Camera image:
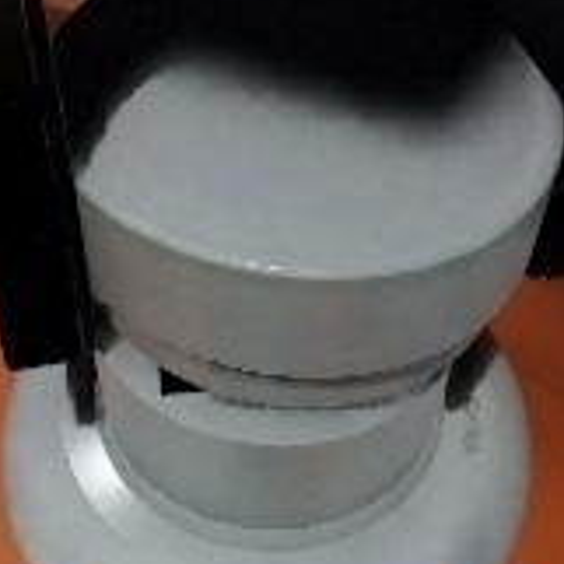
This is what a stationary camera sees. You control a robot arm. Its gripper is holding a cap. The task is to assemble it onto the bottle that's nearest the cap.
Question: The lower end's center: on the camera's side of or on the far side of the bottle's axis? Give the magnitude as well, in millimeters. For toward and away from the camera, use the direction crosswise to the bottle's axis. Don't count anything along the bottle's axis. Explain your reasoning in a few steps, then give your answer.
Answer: Lower end at (292, 226), bottle at (275, 278)
Gap along the axis ≈ 1.7 mm
Pushed straight on, it lands at (292, 239)
Its miss has a component of 39.6 px away from the camera
Scale that way ≈ 8.85 px/mm
Offset = 39.6 / 8.85 = 4.5 mm
=> 4.5 mm to the far side

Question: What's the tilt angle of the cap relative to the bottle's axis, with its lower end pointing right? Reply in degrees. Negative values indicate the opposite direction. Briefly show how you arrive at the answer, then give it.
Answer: Lower end at (292, 226)
10 mm back along its center line: (298, 136)
If it were straight, that would be at (295, 137)
The difference has a component of 3.0 px right
At about 12.83 px/mm, that's 3.0 / 12.83 = 0.2 mm
Its top leans asin(0.2 / 10) = 1° that way, so its lower end points left
=> -1
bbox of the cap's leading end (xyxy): [78, 90, 503, 407]
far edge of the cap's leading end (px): (294, 91)
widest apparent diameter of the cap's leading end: 426 px
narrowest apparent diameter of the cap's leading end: 313 px
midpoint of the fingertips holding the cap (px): (288, 242)
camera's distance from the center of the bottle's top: 8.4 cm
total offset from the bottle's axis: 4.7 mm
